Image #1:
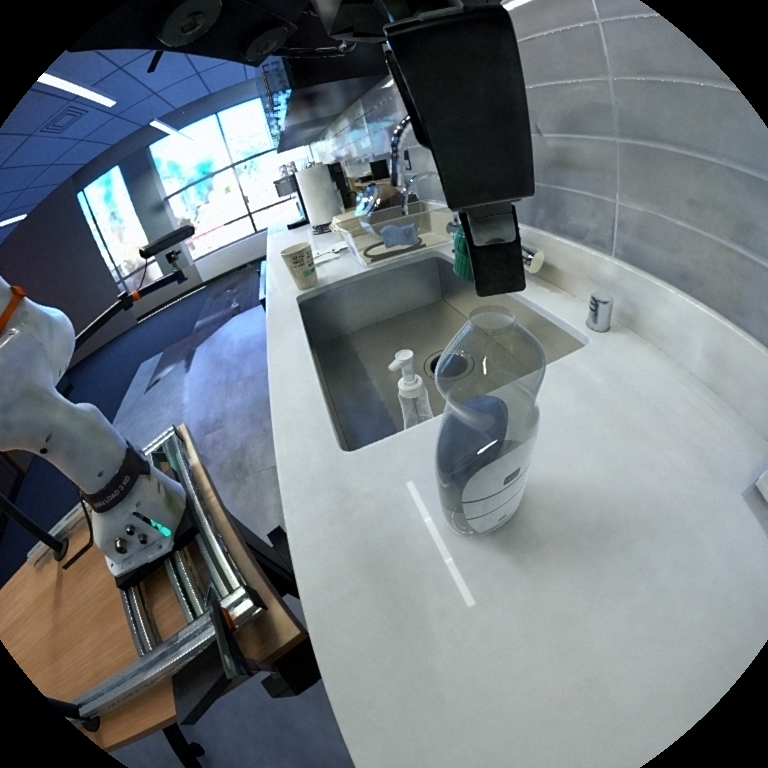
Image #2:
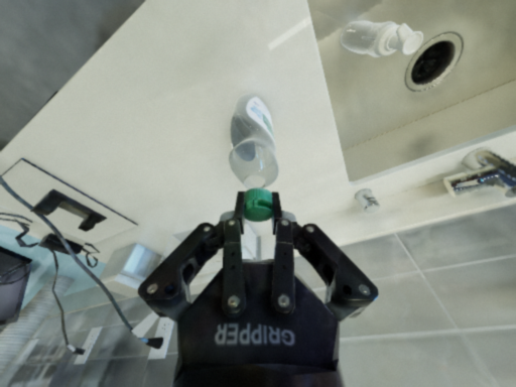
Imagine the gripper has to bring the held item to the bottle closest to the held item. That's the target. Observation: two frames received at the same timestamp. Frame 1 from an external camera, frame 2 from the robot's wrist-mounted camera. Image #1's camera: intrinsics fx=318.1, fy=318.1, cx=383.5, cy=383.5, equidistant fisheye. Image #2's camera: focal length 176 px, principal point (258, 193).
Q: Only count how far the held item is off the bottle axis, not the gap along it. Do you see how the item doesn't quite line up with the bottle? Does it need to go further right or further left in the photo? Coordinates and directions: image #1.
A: It needs to go further right.
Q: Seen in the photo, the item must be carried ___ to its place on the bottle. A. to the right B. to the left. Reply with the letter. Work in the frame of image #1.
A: A
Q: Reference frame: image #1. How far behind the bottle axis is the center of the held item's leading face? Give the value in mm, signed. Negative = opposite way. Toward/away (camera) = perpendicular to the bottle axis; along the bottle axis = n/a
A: 2.9
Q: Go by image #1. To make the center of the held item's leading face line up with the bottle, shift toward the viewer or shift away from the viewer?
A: toward
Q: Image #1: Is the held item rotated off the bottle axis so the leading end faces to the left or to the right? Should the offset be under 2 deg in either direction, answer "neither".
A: left
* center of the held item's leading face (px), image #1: (484, 273)
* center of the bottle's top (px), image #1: (491, 323)
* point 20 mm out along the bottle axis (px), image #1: (490, 287)
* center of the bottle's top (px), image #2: (254, 181)
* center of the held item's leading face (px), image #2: (257, 196)
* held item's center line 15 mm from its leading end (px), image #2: (257, 210)
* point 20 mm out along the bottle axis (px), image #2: (254, 193)
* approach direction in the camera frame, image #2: [-0.02, -0.70, 0.71]
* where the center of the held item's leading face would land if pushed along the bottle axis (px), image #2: (257, 179)
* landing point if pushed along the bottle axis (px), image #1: (487, 320)
